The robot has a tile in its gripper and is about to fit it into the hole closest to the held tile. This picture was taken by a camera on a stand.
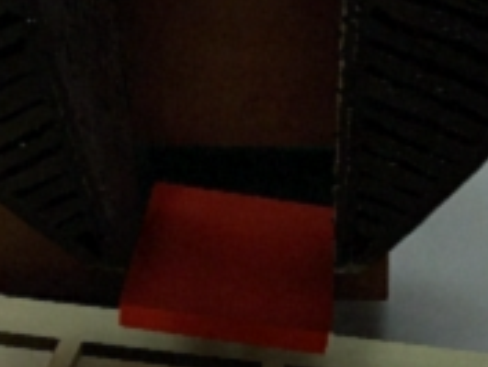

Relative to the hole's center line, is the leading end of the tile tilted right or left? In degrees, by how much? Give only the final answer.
Left, 4 deg
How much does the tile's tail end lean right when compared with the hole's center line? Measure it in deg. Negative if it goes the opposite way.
4
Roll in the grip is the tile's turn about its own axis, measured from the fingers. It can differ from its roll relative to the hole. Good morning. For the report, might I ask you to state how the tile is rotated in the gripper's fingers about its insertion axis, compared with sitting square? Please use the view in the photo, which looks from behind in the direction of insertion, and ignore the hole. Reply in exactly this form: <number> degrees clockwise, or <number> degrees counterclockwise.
10 degrees clockwise
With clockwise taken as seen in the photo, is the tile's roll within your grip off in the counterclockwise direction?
No
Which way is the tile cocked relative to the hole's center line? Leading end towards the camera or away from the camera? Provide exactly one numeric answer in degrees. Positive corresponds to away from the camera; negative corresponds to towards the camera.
-9
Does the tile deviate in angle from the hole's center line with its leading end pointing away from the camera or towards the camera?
Towards
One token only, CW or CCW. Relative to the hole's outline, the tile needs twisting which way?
CCW
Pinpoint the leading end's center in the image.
(244, 205)
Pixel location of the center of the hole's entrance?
(233, 178)
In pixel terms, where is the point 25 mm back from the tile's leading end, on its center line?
(224, 328)
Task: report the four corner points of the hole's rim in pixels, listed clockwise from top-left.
(127, 149), (338, 150), (338, 207), (133, 206)
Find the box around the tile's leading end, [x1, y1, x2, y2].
[153, 181, 335, 228]
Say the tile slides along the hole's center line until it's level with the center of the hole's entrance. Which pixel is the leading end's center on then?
(251, 182)
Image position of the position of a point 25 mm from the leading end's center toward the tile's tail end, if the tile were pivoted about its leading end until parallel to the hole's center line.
(217, 298)
